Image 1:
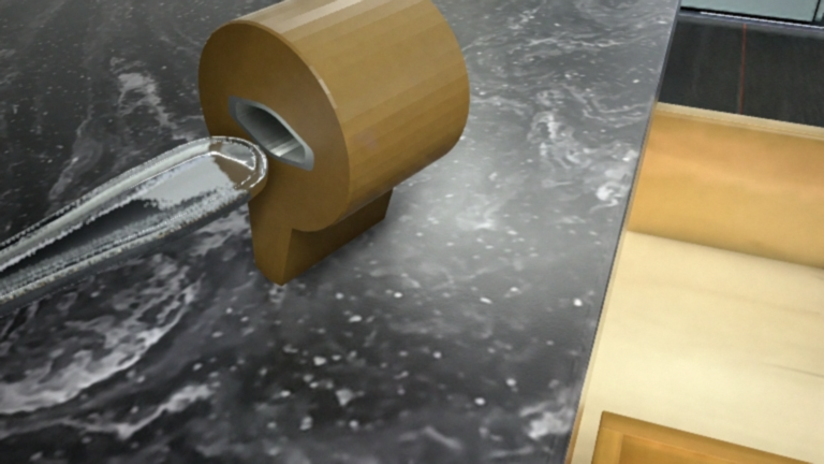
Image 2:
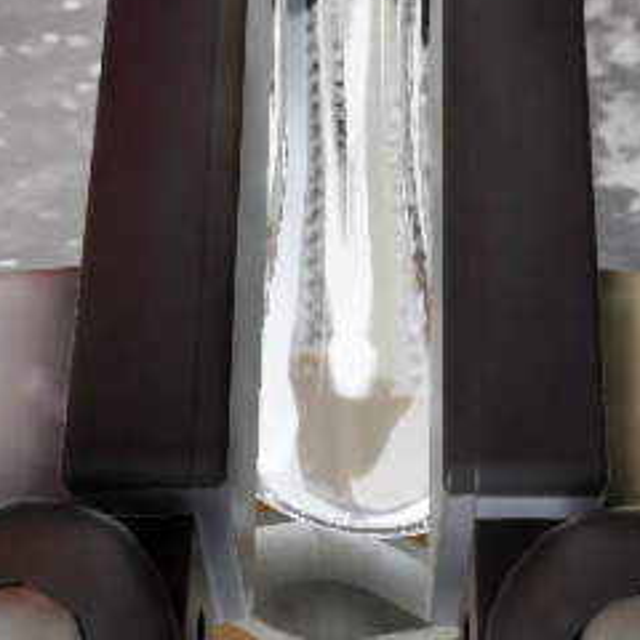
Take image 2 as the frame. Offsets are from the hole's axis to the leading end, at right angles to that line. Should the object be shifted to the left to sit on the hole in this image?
Yes

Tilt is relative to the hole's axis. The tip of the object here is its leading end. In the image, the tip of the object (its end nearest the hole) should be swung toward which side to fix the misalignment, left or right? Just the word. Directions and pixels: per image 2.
right

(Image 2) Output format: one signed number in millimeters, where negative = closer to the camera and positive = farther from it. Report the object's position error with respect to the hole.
4.4

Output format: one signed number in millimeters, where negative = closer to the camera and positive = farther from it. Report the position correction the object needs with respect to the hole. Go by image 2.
-4.4

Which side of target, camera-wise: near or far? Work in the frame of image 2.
Far.
